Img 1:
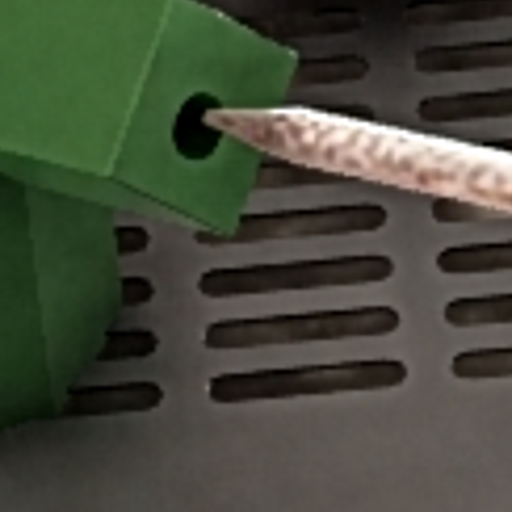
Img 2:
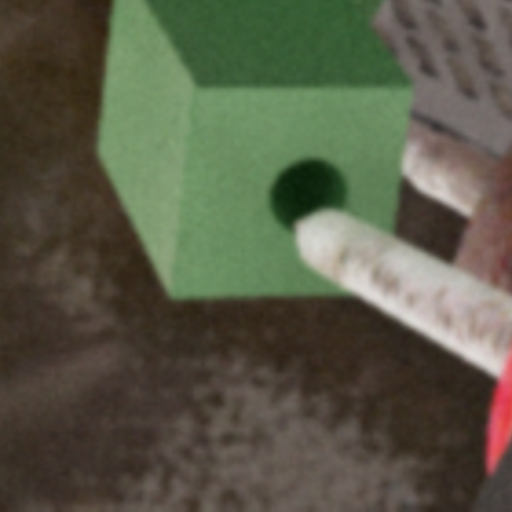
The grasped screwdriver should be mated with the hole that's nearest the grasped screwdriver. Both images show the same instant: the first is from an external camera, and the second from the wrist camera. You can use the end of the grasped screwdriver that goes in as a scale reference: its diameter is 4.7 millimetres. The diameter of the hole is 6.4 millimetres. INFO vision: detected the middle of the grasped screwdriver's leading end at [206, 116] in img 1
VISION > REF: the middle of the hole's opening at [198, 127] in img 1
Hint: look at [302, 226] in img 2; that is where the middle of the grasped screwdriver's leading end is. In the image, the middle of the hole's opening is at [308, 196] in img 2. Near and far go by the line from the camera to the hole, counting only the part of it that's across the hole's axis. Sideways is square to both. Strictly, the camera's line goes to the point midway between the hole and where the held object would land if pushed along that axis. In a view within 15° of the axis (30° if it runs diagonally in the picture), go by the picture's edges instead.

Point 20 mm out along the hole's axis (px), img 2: [383, 313]
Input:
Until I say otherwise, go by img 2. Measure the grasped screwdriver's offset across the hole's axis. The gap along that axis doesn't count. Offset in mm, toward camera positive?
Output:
-0.8 mm
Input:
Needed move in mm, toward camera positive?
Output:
0.8 mm
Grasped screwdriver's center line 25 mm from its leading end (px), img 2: [380, 270]
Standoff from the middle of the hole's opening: 2.0 mm
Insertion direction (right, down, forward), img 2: [-0.28, -0.26, 0.92]
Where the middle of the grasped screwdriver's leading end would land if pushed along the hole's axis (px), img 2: [295, 215]
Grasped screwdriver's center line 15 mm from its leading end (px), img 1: [356, 149]
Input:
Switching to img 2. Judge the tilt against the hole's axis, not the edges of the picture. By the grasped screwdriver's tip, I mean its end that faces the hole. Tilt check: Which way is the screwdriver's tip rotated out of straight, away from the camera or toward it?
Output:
The tip is rotated 18° away from the camera.
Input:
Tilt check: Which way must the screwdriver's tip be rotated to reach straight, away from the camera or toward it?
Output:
The tip must be rotated 18° toward the camera.
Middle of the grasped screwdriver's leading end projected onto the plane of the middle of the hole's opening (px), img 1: [190, 112]
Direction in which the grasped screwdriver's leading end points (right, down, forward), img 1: [-0.89, -0.20, 0.42]
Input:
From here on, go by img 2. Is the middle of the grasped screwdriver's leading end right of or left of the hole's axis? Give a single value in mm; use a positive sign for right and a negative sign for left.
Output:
-1.7
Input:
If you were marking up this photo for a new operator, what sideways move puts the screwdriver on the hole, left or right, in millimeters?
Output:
Right, 1.7 mm
